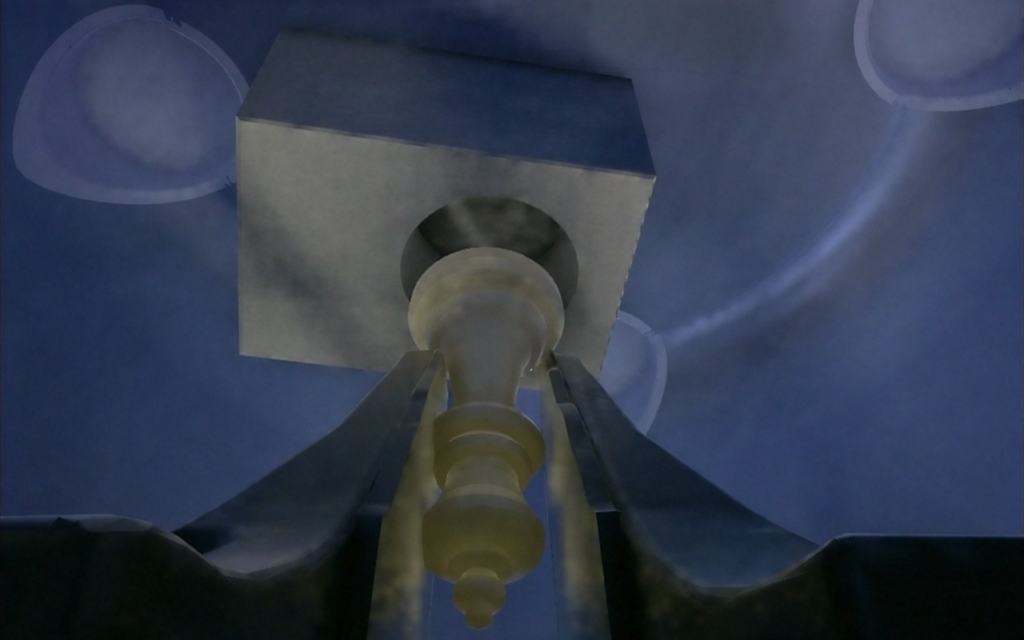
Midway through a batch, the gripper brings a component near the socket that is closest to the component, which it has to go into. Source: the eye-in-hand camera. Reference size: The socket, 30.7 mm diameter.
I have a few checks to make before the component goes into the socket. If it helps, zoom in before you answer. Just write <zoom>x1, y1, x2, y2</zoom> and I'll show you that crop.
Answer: <zoom>170, 40, 770, 640</zoom>
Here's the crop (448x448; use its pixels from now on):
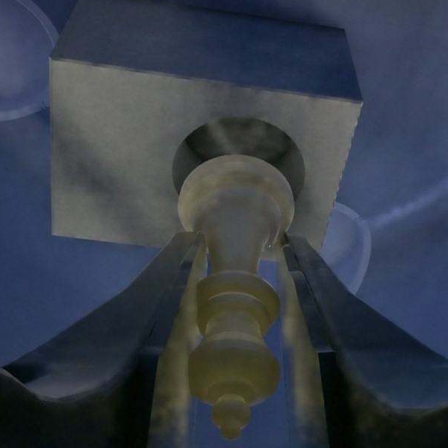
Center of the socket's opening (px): [238, 174]
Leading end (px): [236, 201]
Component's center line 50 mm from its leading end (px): [231, 378]
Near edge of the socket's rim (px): [240, 116]
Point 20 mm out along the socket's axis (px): [237, 229]
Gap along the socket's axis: 6 mm
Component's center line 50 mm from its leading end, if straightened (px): [231, 375]
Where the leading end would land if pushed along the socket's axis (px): [236, 186]
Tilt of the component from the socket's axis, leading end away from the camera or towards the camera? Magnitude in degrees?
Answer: Towards, 0.9 deg
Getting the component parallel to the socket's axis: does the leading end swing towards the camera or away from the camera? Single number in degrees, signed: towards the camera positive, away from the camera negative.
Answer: -0.9
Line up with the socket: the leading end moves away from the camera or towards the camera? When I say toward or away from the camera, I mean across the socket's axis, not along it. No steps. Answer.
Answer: Towards
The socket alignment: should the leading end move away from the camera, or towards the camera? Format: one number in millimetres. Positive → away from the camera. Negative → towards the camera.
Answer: -3
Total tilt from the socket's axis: 0.9 deg
